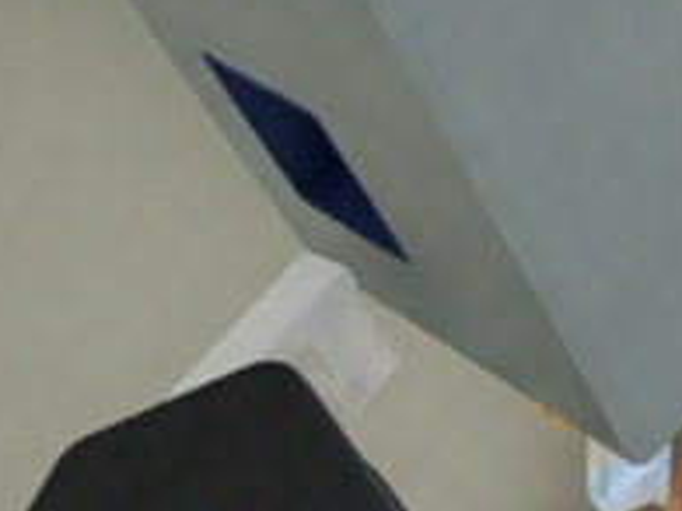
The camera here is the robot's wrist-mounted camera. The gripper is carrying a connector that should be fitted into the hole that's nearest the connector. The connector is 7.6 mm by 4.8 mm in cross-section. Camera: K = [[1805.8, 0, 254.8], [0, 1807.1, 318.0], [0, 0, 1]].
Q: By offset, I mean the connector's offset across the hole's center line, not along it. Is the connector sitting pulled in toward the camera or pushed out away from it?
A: Pushed out away from the camera, 5.3 mm.
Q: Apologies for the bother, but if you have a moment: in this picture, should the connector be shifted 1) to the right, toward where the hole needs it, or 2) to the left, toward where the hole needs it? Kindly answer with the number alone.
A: 2
